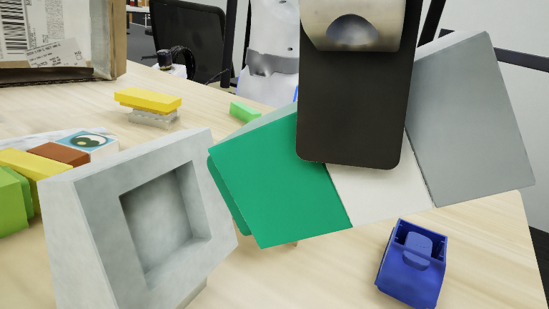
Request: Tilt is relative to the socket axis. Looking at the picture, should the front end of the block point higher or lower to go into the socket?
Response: higher
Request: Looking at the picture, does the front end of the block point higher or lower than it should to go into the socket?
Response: lower
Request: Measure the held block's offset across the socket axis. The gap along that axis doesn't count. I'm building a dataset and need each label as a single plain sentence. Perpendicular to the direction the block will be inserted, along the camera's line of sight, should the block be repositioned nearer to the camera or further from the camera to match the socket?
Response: It should be repositioned further from the camera.
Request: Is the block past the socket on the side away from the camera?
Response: No
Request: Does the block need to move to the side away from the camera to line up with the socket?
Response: Yes
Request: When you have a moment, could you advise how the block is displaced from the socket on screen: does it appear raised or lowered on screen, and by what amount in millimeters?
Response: Raised, 14 mm
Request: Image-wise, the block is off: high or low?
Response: High
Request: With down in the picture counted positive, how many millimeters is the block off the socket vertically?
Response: -14 mm
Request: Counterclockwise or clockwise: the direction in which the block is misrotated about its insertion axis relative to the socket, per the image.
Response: counterclockwise
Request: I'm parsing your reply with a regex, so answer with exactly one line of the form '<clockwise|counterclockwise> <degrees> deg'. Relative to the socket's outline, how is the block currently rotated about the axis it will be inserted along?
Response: counterclockwise 3 deg
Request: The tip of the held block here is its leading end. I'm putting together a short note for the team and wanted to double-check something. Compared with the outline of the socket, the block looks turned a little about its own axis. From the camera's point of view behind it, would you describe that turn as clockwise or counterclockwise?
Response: Counterclockwise
